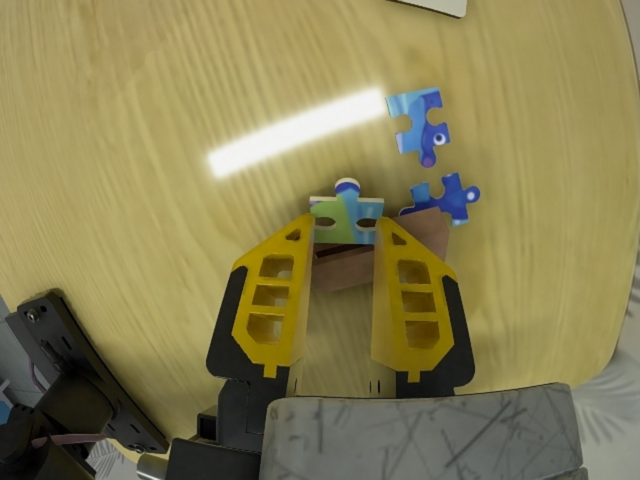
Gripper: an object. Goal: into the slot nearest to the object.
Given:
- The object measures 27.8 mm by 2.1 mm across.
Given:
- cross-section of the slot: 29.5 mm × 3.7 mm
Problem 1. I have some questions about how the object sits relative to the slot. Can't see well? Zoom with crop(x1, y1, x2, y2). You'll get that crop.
crop(270, 150, 410, 290)
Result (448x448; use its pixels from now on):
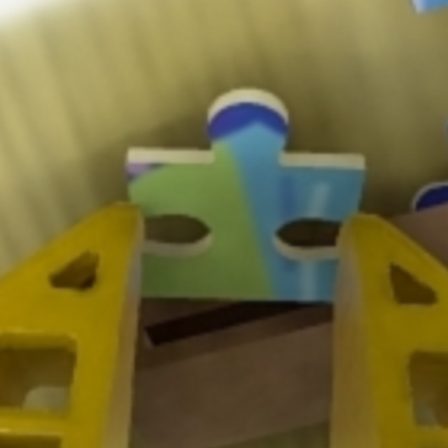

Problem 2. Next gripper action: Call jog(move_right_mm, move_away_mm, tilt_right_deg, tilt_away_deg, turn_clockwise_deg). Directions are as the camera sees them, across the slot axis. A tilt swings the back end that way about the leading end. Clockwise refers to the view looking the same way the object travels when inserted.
jog(-0.5, -0.1, -12, 4, -11)

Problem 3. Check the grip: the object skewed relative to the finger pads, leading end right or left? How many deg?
2° right
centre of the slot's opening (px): (243, 312)
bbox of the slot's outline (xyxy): [143, 276, 345, 348]
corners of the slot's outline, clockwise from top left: (143, 327), (339, 276), (345, 297), (146, 348)
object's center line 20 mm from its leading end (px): (244, 206)
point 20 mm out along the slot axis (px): (214, 231)
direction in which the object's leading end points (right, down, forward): [0.04, 0.54, 0.84]
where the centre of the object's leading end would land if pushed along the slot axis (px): (246, 311)
